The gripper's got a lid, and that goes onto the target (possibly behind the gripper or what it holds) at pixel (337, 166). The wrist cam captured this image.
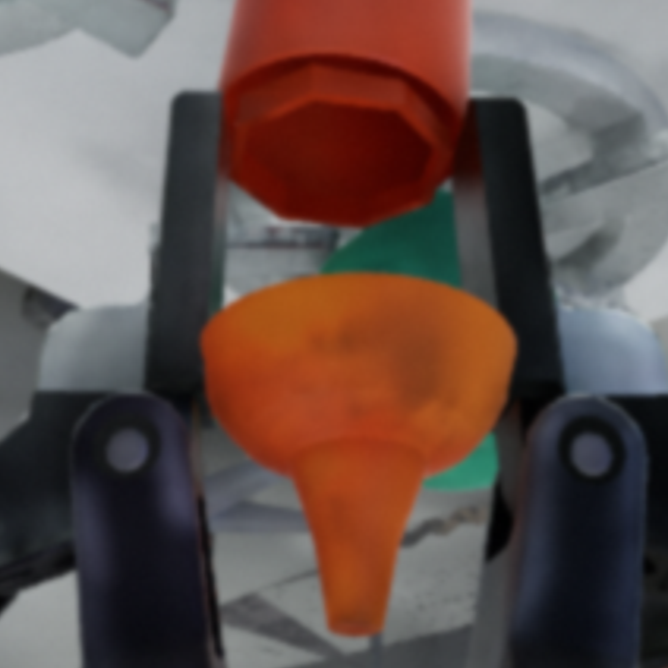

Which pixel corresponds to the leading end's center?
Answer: (355, 353)
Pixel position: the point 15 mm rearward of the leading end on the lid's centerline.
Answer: (362, 484)
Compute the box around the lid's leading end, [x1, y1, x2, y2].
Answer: [197, 269, 515, 420]
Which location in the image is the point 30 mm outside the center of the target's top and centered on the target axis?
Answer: (332, 376)
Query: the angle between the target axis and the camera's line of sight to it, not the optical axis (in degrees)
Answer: 52.7
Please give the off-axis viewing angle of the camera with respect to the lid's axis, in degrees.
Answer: 62.0
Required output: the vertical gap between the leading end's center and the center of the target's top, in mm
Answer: 28.6
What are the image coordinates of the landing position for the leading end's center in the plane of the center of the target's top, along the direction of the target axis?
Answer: (357, 151)
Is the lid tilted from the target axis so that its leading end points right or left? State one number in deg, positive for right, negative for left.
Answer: -3.1
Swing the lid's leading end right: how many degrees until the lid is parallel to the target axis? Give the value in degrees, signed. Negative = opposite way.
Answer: 3.1
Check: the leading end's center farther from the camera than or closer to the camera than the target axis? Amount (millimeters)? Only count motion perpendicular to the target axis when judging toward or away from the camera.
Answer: 3.1 mm closer
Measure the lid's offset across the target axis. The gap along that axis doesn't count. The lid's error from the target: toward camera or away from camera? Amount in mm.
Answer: Toward camera, 3.1 mm.
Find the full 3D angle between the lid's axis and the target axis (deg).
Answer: 3.1
